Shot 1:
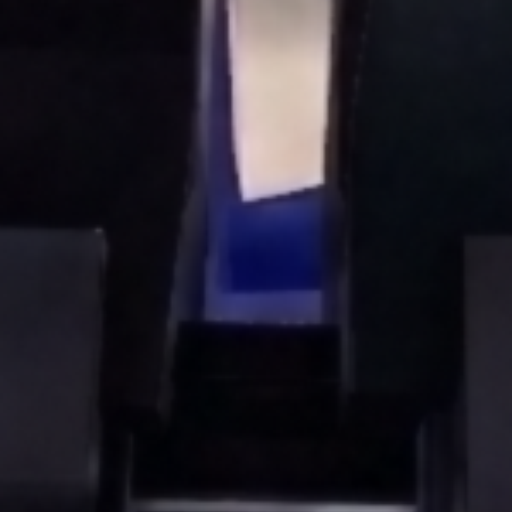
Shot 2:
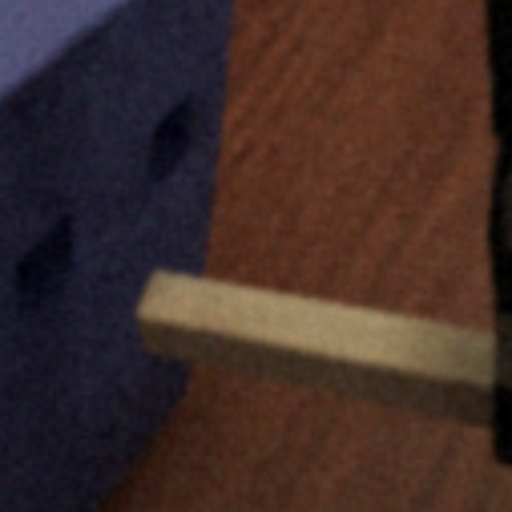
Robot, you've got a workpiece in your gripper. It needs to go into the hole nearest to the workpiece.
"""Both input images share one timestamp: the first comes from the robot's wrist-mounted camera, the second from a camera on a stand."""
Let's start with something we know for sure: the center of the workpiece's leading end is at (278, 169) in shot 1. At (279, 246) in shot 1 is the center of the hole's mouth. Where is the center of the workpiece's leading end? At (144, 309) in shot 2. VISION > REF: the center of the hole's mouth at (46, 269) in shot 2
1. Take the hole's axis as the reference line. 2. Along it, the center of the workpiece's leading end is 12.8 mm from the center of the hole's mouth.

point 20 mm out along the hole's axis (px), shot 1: (276, 121)
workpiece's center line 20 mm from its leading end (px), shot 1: (275, 77)
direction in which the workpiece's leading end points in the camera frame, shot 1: [-0.04, 0.40, 0.91]
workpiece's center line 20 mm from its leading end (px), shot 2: (313, 340)
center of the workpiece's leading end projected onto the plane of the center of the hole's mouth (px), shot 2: (45, 269)
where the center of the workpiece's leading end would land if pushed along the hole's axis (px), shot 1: (279, 246)
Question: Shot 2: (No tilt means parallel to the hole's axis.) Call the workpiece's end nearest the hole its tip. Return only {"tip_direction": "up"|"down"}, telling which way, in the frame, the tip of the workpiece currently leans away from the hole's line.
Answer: {"tip_direction": "down"}
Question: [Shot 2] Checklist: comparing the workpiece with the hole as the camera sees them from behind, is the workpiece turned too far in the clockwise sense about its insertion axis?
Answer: No
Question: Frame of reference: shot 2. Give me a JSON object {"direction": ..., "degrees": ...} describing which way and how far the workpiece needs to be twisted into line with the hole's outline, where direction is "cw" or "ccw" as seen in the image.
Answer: {"direction": "cw", "degrees": 8}
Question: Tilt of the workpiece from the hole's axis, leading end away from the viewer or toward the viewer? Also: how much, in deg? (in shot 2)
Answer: 9° away
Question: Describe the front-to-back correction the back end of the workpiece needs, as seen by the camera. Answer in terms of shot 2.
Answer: Leaning away from the camera
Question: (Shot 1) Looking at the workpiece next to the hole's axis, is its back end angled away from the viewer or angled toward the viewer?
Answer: toward
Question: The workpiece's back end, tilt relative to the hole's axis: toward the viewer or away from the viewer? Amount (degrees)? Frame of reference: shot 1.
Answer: 14° toward
